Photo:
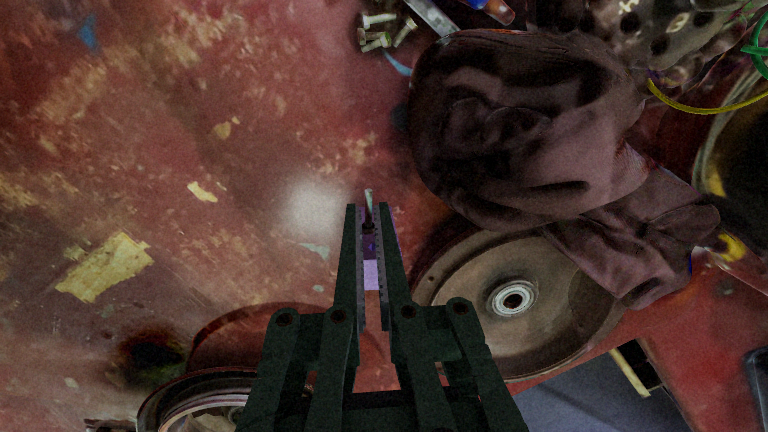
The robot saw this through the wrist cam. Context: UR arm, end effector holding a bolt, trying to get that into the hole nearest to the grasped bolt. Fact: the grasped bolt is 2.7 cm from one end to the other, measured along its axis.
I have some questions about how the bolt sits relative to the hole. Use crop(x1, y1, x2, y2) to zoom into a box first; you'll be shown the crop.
crop(300, 160, 440, 300)
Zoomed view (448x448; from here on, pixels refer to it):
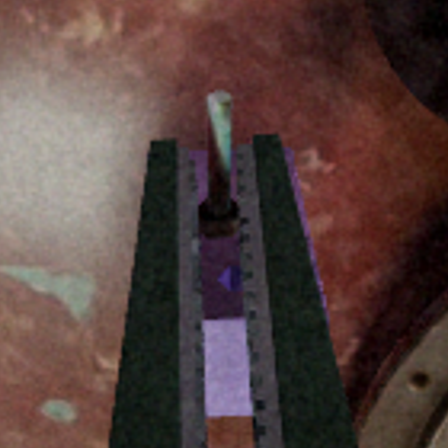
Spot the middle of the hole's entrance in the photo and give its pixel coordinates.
(244,278)
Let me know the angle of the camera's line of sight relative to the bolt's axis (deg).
54°
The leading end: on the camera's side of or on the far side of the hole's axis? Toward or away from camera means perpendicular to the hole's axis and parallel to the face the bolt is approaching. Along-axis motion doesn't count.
Camera's side
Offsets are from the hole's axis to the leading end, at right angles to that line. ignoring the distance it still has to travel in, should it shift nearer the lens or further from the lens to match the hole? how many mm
further from the lens, 6 mm
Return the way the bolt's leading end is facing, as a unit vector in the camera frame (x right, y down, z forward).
[0.00, 0.84, 0.55]
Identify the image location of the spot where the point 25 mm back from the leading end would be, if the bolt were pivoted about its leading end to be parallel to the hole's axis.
(215,100)
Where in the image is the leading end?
(218,226)
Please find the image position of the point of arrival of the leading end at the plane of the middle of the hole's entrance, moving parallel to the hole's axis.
(220,295)
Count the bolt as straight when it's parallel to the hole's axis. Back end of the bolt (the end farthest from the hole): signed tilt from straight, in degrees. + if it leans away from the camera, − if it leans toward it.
-5°
